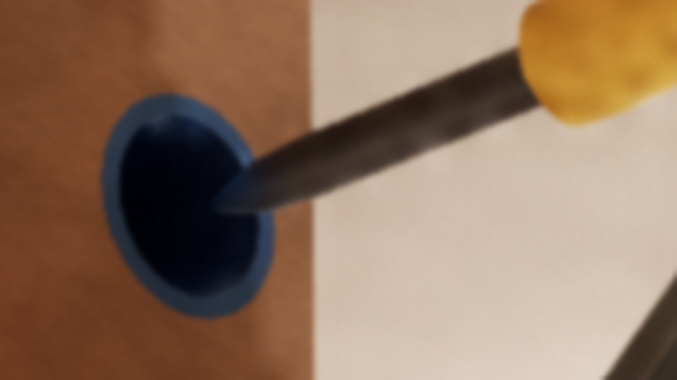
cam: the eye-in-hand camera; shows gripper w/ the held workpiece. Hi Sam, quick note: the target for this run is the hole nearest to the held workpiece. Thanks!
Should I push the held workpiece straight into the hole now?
Yes. It's lined up and straight, so push it straight in.
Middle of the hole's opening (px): (190, 205)
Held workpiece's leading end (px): (218, 204)
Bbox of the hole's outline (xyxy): [118, 114, 259, 297]
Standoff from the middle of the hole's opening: 2 mm
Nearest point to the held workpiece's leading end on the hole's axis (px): (220, 192)
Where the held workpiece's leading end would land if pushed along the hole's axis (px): (188, 217)
